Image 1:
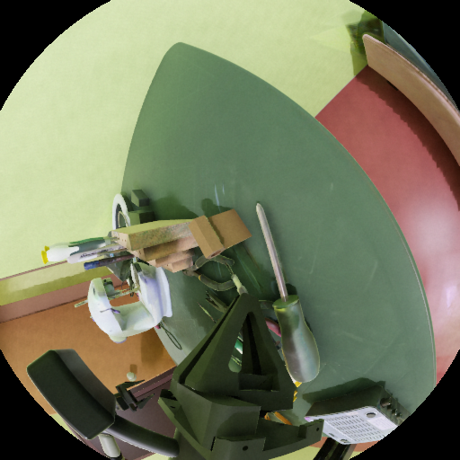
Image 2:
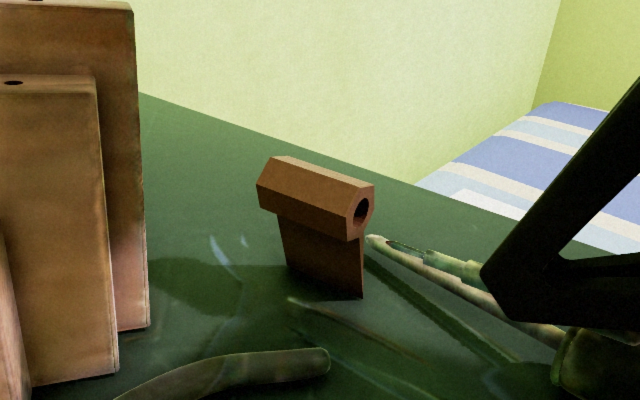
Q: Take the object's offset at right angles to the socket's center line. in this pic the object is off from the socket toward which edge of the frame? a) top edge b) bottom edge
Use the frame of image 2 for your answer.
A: b

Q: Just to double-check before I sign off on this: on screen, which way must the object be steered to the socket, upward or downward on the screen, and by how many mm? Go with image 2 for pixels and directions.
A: Upward, 5 mm

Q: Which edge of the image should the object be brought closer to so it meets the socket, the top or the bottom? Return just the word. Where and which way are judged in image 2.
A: top

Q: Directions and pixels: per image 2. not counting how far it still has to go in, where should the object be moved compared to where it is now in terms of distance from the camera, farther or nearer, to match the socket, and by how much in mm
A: nearer, 1 mm

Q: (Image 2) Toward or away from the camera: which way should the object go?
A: Toward the camera
